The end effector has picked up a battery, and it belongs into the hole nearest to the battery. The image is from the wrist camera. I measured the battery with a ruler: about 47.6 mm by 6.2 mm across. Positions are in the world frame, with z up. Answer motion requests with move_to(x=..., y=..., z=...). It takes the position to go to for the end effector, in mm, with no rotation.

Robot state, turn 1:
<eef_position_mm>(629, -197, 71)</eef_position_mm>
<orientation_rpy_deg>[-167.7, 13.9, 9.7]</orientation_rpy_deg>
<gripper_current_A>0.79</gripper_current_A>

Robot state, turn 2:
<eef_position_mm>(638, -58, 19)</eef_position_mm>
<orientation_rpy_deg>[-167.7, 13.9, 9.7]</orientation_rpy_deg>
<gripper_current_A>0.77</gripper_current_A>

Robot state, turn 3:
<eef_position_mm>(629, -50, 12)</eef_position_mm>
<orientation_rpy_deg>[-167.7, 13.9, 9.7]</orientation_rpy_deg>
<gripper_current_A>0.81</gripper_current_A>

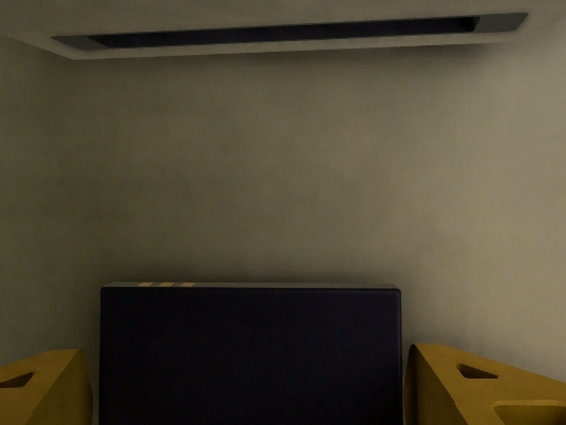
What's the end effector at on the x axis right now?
629

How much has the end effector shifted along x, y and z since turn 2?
(-9, 8, -7)

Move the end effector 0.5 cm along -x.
move_to(x=624, y=-50, z=12)
